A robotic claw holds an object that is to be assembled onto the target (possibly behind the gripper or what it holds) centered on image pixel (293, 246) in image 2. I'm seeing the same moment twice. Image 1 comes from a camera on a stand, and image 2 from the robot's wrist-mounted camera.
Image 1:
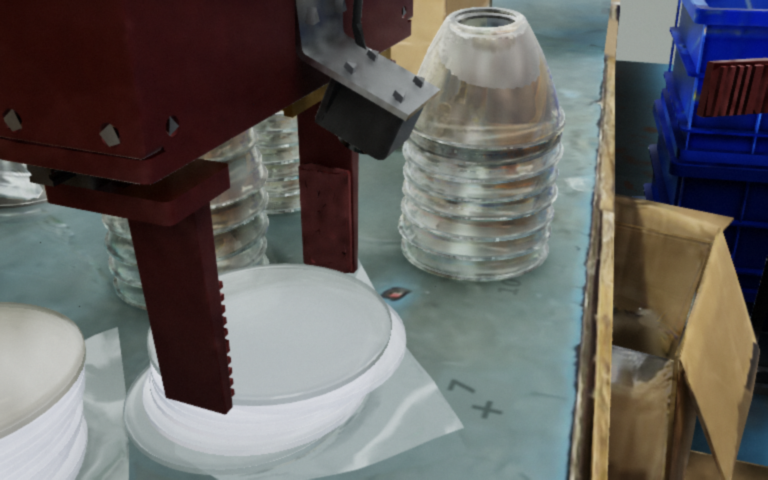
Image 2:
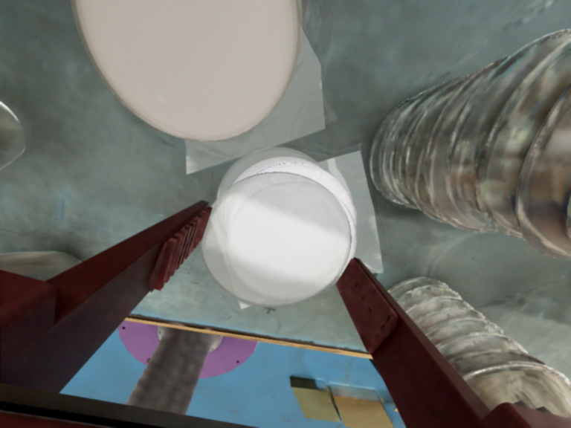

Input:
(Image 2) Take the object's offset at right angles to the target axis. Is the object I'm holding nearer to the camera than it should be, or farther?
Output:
It's nearer than it should be.
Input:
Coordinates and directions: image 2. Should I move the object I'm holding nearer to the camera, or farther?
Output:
I should move it farther.
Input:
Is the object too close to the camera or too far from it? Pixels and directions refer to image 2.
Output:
Too close
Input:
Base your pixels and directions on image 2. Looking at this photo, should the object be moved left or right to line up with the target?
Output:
It should be moved right.
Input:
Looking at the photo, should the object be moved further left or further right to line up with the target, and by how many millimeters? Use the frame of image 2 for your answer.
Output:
Further right, 9.6 mm
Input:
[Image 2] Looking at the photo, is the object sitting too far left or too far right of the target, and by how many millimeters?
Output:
Too far left, 9.6 mm
